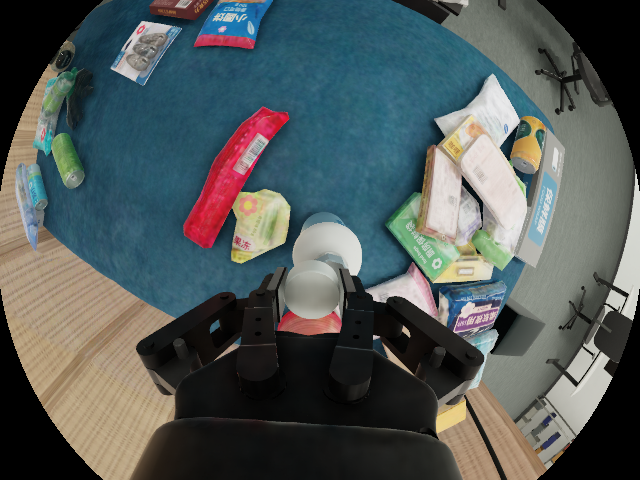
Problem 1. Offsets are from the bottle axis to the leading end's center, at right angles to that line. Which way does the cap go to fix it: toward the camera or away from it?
Away from the camera, 4 mm.
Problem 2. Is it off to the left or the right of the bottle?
left
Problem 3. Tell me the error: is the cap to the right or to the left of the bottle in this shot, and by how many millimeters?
To the left, 14 millimeters
